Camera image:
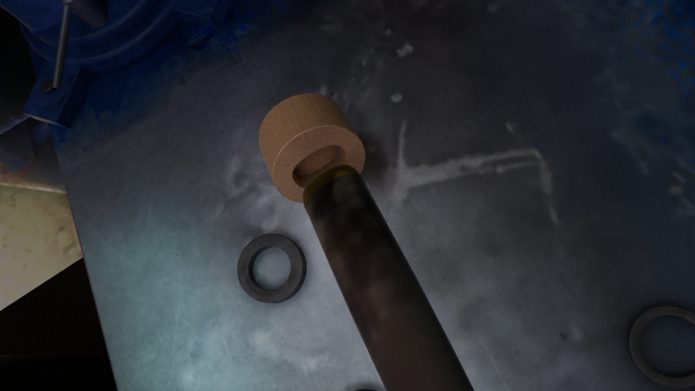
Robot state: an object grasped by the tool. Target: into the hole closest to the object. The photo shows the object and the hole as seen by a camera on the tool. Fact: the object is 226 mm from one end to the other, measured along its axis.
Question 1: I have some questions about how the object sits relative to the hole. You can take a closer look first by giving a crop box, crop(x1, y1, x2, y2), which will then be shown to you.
crop(180, 50, 520, 390)
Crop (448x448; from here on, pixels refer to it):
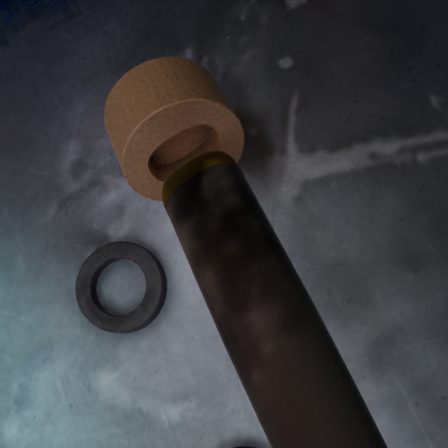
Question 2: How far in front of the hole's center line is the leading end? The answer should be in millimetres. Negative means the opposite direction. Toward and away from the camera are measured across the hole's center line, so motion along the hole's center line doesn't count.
+15.0
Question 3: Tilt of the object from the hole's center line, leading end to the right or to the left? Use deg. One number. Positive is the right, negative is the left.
0
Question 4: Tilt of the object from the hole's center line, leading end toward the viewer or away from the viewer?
Away
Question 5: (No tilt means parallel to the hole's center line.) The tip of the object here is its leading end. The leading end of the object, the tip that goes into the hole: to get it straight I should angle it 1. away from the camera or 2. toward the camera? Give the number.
2
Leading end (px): (197,177)
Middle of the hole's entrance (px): (185,153)
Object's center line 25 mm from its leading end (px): (218,219)
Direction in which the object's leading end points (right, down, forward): [-0.31, -0.58, 0.76]
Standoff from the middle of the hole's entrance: 31.0 mm
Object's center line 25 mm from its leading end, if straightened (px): (220,223)
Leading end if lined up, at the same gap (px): (209,203)
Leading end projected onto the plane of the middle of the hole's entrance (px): (172,128)
